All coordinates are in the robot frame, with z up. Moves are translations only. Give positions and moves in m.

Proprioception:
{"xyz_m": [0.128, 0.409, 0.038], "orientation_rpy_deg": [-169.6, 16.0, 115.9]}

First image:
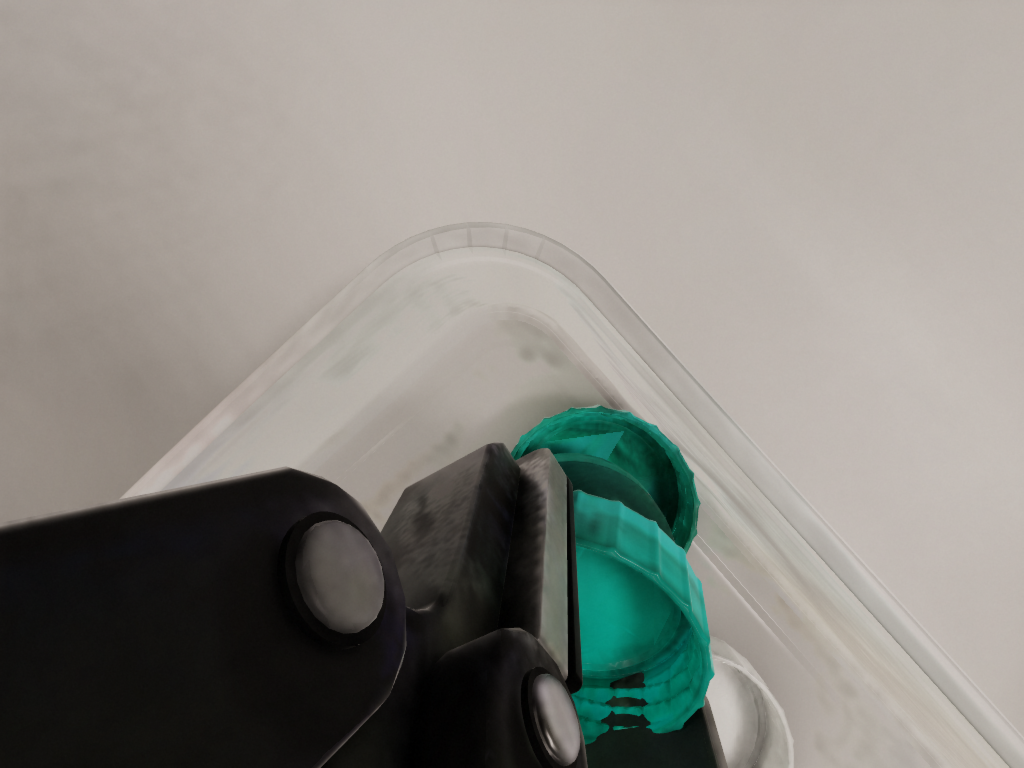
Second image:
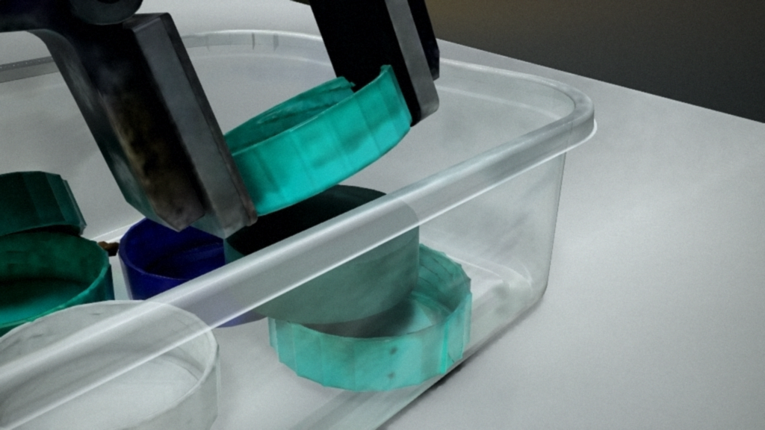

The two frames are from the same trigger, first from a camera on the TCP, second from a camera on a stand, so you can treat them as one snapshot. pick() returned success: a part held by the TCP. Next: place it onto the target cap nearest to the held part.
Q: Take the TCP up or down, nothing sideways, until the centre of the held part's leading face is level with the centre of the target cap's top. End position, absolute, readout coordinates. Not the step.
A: [0.128, 0.409, 0.027]
